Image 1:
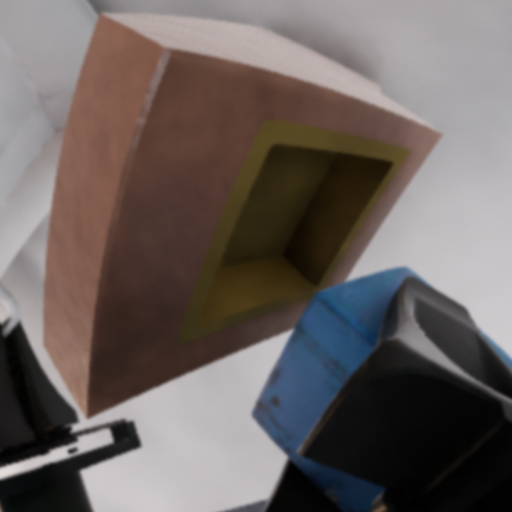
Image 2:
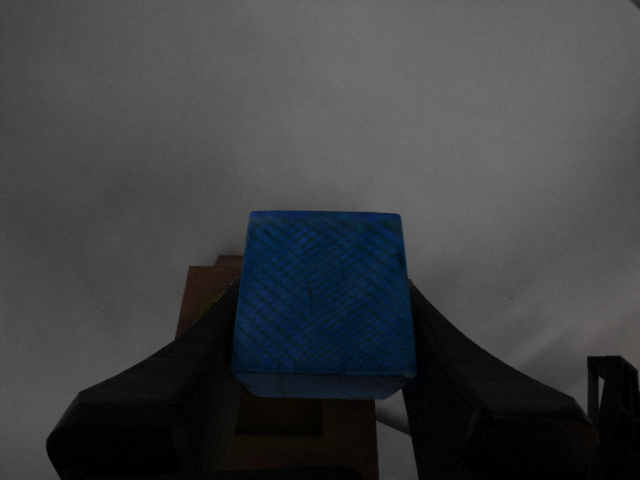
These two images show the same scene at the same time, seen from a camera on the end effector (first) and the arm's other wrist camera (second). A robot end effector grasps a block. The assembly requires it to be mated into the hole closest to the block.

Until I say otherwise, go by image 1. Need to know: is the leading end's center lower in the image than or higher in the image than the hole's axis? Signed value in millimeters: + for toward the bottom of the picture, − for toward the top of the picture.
+15.5

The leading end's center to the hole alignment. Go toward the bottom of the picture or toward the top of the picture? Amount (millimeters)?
up, 15.5 mm

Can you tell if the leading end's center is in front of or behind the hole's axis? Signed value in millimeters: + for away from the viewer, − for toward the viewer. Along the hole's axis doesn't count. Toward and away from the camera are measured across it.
+21.8

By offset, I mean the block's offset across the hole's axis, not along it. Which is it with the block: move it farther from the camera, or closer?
Move it closer to the camera, 21.8 mm.

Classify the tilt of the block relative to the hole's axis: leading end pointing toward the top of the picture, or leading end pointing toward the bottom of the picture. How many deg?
down, 1°

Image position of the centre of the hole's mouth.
(300, 234)

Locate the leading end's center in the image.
(329, 335)

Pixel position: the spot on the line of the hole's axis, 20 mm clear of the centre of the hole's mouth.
(350, 279)

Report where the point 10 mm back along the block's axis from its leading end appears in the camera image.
(352, 356)

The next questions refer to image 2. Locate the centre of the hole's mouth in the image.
(263, 365)

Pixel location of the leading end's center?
(322, 331)

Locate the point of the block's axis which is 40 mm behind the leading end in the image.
(323, 295)

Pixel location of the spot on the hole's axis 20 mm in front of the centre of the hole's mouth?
(258, 355)

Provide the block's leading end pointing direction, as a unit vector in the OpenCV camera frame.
[-0.01, 0.49, 0.87]

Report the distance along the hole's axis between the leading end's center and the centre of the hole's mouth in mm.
20.1 mm

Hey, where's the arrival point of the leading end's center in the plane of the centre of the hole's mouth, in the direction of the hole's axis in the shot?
(320, 343)

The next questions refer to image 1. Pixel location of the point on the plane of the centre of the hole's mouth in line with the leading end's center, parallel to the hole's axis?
(287, 294)
